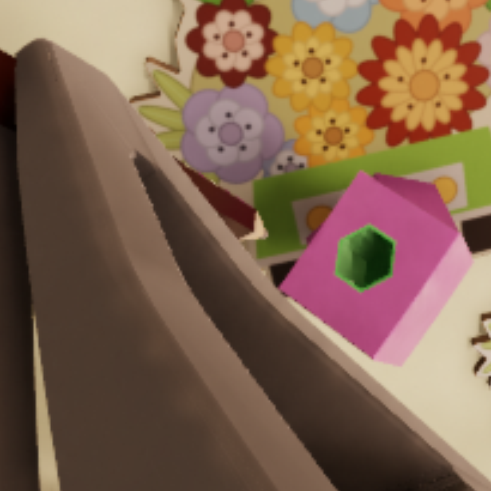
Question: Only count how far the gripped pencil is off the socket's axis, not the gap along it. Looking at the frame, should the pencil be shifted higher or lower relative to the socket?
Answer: Lower
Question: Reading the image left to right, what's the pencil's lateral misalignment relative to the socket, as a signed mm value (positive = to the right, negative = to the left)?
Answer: -18.3 mm
